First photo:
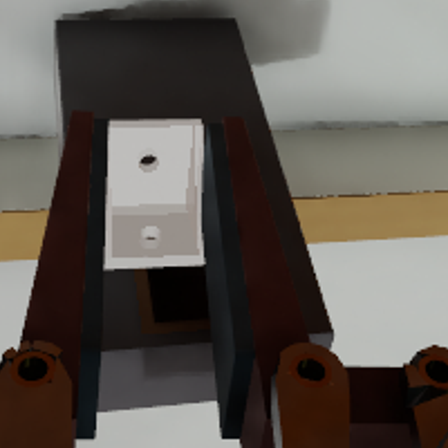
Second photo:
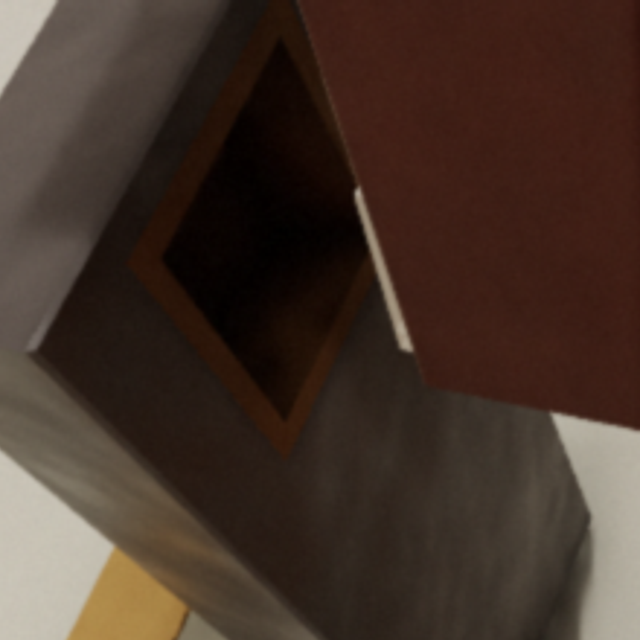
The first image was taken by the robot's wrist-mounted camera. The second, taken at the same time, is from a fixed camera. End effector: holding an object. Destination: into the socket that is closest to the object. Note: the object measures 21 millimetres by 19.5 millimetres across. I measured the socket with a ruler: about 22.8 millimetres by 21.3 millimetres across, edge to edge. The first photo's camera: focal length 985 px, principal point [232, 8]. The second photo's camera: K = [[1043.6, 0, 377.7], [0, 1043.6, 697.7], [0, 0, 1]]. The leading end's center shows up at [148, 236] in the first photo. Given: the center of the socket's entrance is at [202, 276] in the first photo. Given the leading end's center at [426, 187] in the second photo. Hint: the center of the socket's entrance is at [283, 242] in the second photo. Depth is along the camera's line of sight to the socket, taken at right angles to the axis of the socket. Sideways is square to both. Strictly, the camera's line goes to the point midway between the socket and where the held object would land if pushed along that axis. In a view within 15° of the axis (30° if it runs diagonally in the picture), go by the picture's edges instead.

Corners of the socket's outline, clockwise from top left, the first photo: [142, 239], [244, 233], [265, 314], [154, 323]
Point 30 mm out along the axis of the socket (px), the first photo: [219, 174]
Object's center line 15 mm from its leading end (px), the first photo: [154, 175]
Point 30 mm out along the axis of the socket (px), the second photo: [604, 257]
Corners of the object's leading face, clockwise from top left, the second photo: [455, 1], [483, 181], [400, 348], [354, 195]
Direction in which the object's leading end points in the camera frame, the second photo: [-0.89, -0.33, 0.32]
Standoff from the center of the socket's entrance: 7.7 mm
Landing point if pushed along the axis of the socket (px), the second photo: [356, 186]
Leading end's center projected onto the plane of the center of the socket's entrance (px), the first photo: [145, 260]

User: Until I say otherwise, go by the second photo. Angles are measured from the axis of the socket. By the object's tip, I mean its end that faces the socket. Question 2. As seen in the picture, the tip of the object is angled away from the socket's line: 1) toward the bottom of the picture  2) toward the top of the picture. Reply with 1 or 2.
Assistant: 2

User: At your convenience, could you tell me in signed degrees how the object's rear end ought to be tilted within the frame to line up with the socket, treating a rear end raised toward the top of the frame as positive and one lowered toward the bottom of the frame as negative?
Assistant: +8°

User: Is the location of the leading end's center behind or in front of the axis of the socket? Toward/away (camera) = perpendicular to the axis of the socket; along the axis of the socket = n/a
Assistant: Behind

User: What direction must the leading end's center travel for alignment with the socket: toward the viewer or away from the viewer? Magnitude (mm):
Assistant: 11.4 mm toward

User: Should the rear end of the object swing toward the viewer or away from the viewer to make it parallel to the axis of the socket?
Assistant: Toward
